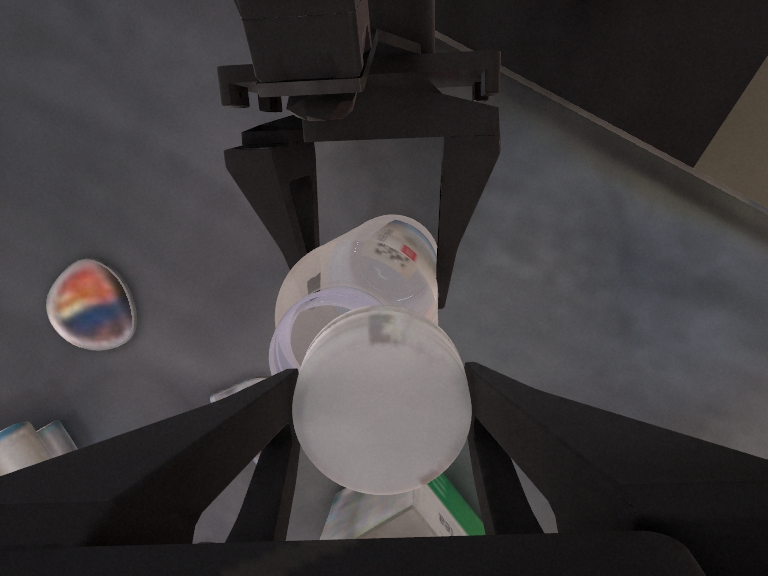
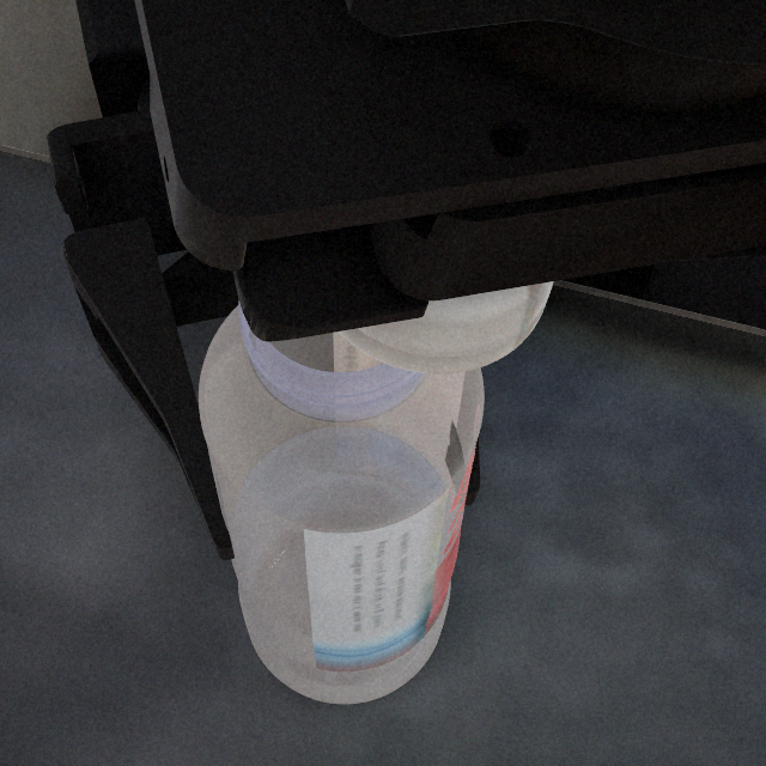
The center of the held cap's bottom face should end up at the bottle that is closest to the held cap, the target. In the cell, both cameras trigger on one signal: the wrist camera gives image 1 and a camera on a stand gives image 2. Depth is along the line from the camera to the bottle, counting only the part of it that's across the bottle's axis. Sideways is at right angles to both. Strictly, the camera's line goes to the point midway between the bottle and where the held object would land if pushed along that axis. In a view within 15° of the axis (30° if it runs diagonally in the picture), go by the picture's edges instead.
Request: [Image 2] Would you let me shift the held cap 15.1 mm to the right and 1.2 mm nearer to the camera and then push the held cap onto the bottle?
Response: Not yet. That move goes the wrong way. Tilt the held cap's back end 6 degrees to the left, pivoting on its leading end. Shift the held cap 15.1 mm to the left and 1.2 mm nearer to the camera. Then guide it straight on.
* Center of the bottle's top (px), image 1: (330, 363)
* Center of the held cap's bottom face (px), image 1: (382, 382)
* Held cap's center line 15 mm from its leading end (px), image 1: (381, 407)
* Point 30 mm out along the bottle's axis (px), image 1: (300, 412)
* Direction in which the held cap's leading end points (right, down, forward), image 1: [0.01, -0.20, 0.98]
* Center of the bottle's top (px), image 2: (340, 289)
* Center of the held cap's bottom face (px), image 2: (427, 270)
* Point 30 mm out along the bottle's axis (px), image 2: (339, 194)
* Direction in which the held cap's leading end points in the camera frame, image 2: [-0.12, 0.46, 0.88]
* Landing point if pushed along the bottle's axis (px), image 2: (426, 287)
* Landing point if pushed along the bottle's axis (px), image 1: (385, 374)
